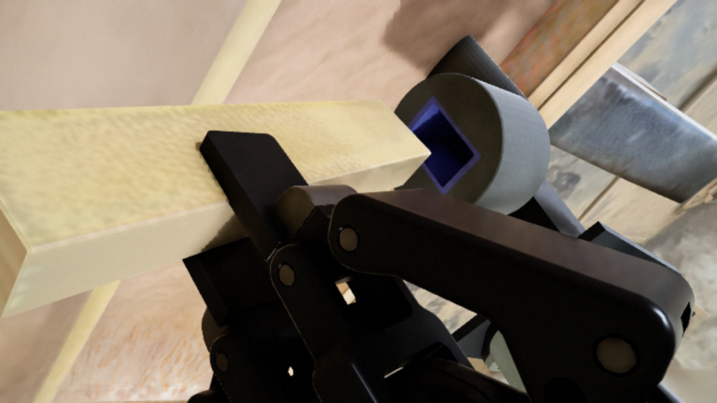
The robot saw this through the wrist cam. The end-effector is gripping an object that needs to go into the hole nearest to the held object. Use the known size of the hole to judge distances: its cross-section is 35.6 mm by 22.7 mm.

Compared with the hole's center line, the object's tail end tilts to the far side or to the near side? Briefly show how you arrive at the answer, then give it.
Leading end at [391, 142]
50 mm back along its center line: [327, 153]
If it were straight, that would be at [305, 127]
The difference has a component of 21.2 px to the near side
At about 1.77 px/mm, that's 21.2 / 1.77 = 12.0 mm
Its tail end leans asin(12.0 / 50) = 14° that way, so its leading end points to the far side
Answer: Near side
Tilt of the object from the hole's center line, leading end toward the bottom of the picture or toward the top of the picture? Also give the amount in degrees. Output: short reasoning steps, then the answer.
Leading end at [391, 142]
50 mm back along its center line: [327, 153]
If it were straight, that would be at [305, 127]
The difference has a component of 21.8 px toward the bottom of the picture
At about 2.7 px/mm, that's 21.8 / 2.7 = 8.1 mm
Its tail end leans asin(8.1 / 50) = 9° that way, so its leading end points toward the top of the picture
Answer: Up, 9°
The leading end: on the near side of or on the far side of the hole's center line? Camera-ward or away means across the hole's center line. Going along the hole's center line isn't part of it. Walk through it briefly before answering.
Leading end at [391, 142], hole at [438, 144]
Gap along the axis ≈ 29.2 mm
Pushed straight in, it lands at [430, 149]
Its miss has a component of 6.6 px to the far side
Scale that way ≈ 1.68 px/mm
Offset = 6.6 / 1.68 = 3.9 mm
Answer: Far side
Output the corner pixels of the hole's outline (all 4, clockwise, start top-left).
[433, 102], [474, 154], [442, 188], [405, 136]
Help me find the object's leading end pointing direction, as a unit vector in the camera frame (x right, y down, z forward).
[0.53, -0.18, 0.83]
